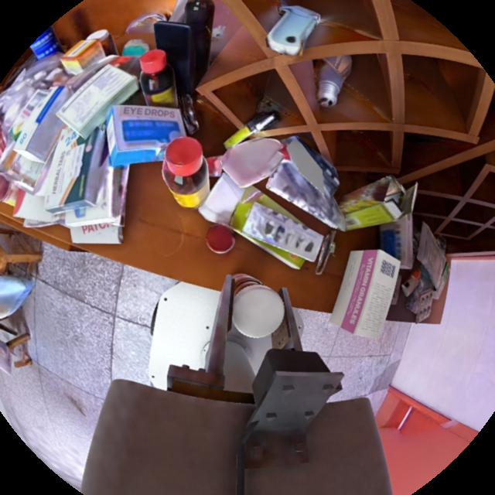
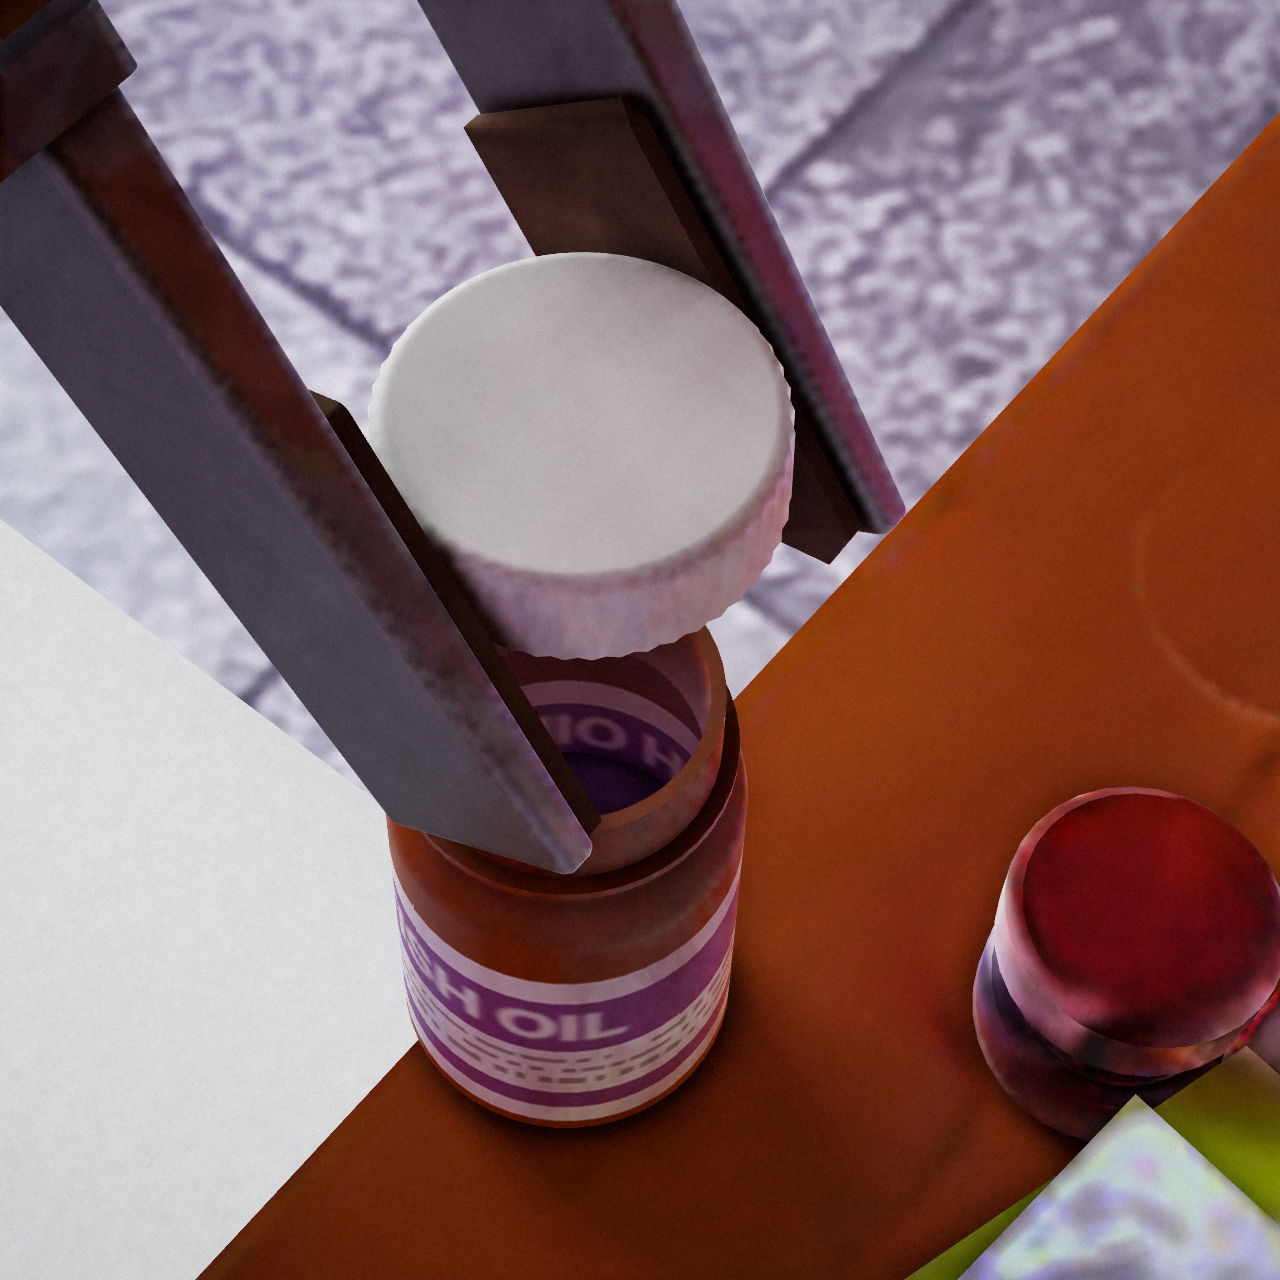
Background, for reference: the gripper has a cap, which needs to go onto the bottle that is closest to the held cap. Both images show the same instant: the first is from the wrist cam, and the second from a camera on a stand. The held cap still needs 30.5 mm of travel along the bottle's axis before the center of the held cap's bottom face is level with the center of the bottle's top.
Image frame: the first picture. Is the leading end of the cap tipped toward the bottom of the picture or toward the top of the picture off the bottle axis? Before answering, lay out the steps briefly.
Leading end at [256, 309]
10 mm back along its center line: [259, 313]
If it were straight, that would be at [259, 313]
The difference has a component of 0.5 px toward the bottom of the picture
At about 1.4 px/mm, that's 0.5 / 1.4 = 0.4 mm
Its rear end leans asin(0.4 / 10) = 2° that way, so its leading end points toward the top of the picture
Answer: Up

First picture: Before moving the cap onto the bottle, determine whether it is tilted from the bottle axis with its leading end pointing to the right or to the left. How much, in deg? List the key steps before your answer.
Leading end at [256, 309]
10 mm back along its center line: [259, 313]
If it were straight, that would be at [259, 313]
The difference has a component of 0.3 px to the left
At about 1.44 px/mm, that's 0.3 / 1.44 = 0.2 mm
Its rear end leans asin(0.2 / 10) = 1° that way, so its leading end points to the right
Answer: 1° right

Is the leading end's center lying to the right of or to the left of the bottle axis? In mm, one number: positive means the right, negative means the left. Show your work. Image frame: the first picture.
Leading end at [256, 309], bottle at [252, 300]
Gap along the axis ≈ 30.5 mm
Pushed straight on, it lands at [247, 300]
Its miss has a component of 4.2 px to the left
Scale that way ≈ 1.13 px/mm
Offset = 4.2 / 1.13 = 3.7 mm
Answer: -3.7
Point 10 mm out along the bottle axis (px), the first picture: [254, 303]
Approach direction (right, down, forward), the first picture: [-0.19, 0.04, 0.98]
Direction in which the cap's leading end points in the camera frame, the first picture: [-0.17, 0.01, 0.99]
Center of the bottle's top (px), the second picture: [565, 690]
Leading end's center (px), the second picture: [582, 484]
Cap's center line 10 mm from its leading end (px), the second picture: [580, 416]
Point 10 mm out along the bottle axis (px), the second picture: [565, 636]
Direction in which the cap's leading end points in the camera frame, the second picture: [0.00, 0.54, 0.84]
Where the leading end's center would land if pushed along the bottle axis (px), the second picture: [582, 660]

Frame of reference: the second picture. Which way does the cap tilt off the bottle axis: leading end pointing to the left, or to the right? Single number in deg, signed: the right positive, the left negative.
1

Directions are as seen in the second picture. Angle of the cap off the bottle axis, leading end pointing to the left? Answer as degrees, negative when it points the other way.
-1
